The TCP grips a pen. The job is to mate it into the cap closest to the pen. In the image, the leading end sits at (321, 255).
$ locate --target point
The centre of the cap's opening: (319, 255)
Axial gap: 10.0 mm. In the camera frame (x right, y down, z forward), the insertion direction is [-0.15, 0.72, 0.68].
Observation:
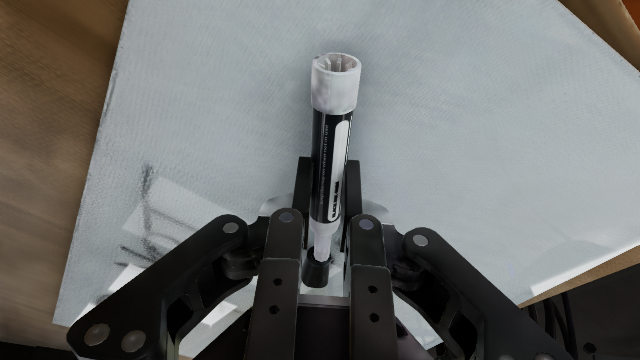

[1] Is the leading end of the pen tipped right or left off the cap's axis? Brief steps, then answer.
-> Leading end at (321, 255)
50 mm back along its center line: (326, 195)
If it were straight, that would be at (336, 196)
The difference has a component of 10.3 px left
At about 2.03 px/mm, that's 10.3 / 2.03 = 5.1 mm
Its tail end leans asin(5.1 / 50) = 6° that way, so its leading end points right
Answer: Right

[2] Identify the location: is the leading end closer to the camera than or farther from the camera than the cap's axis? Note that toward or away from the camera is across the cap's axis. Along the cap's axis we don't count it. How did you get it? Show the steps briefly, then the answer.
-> Leading end at (321, 255), cap at (319, 255)
Gap along the axis ≈ 10.0 mm
Pushed straight in, it lands at (319, 265)
Its miss has a component of 9.6 px closer to the camera
Scale that way ≈ 1.36 px/mm
Offset = 9.6 / 1.36 = 7.1 mm
Answer: Closer
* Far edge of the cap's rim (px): (320, 248)
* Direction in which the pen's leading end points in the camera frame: [-0.04, 0.73, 0.68]
